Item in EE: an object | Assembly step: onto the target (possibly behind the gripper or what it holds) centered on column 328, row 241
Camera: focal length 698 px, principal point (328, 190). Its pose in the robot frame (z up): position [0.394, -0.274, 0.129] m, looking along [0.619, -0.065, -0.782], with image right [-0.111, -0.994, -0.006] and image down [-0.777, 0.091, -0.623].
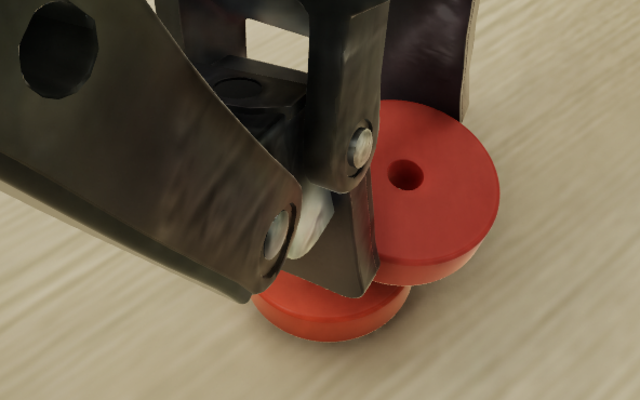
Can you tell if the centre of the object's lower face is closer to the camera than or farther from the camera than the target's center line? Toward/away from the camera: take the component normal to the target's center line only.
Farther

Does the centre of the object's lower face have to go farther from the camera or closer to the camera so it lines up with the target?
Closer

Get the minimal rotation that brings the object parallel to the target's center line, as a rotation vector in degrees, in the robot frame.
[-7, 7, 0]

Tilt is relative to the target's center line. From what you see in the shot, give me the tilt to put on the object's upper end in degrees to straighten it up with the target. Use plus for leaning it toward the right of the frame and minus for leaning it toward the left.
-8°

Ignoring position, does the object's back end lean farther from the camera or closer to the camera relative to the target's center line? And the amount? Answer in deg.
Closer, 6°

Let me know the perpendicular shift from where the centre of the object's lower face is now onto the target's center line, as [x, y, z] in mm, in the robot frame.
[-0.6, 13.1, 0.0]

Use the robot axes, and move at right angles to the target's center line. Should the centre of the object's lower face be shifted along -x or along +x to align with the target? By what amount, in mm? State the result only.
-x, 1 mm

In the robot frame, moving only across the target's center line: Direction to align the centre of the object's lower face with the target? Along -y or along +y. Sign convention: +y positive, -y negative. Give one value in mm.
13

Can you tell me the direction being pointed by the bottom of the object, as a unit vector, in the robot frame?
[0.12, 0.13, -0.98]
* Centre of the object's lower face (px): (394, 202)
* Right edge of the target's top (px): (418, 246)
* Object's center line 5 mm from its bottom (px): (400, 188)
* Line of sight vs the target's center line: 34°
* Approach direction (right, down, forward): [0.01, 0.62, 0.78]
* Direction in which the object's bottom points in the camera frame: [-0.13, 0.53, 0.84]
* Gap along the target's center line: 10 mm
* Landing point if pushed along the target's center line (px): (391, 232)
